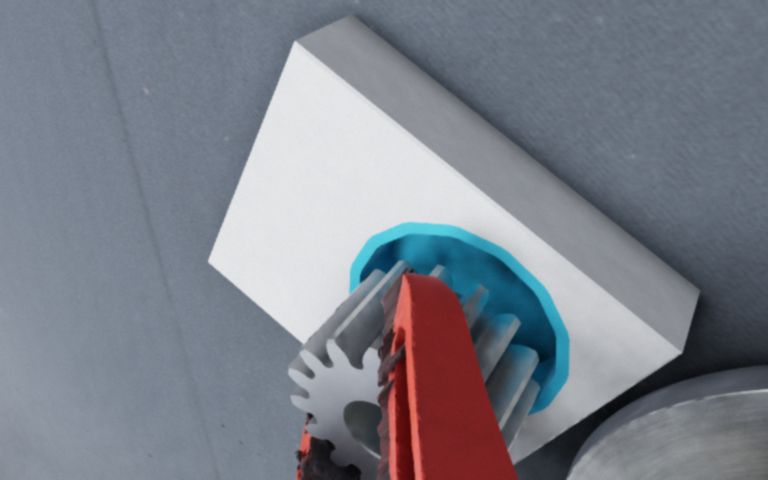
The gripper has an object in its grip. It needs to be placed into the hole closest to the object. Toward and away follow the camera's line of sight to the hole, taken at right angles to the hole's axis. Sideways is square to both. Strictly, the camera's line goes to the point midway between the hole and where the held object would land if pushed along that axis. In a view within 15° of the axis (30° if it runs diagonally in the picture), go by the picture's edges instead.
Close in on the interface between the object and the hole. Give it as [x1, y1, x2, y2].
[300, 140, 640, 480]
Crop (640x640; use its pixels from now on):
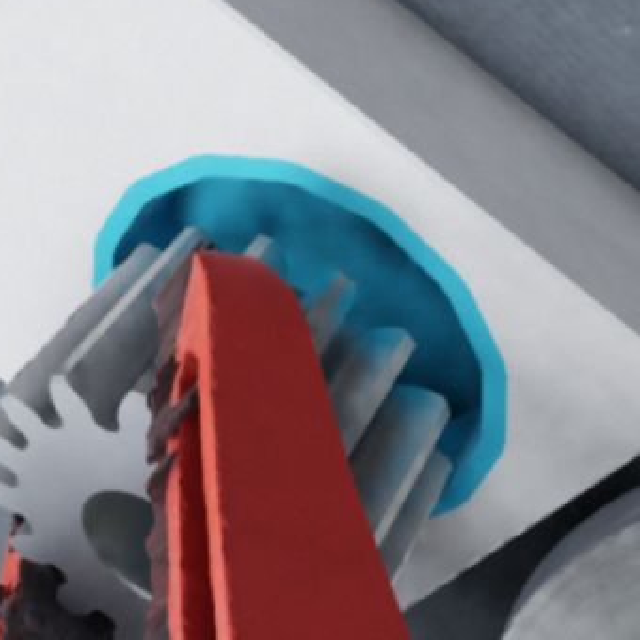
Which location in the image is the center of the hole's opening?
[283, 353]
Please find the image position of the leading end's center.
[269, 385]
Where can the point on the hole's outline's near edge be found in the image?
[376, 224]
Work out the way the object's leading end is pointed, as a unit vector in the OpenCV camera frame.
[0.51, -0.53, 0.68]
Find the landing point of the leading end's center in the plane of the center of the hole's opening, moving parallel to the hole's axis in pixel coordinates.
[281, 367]
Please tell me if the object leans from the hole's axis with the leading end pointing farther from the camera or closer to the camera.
closer
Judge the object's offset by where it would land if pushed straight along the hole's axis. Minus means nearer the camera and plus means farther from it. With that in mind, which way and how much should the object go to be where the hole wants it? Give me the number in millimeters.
-1.9 mm
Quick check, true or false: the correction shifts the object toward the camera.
True
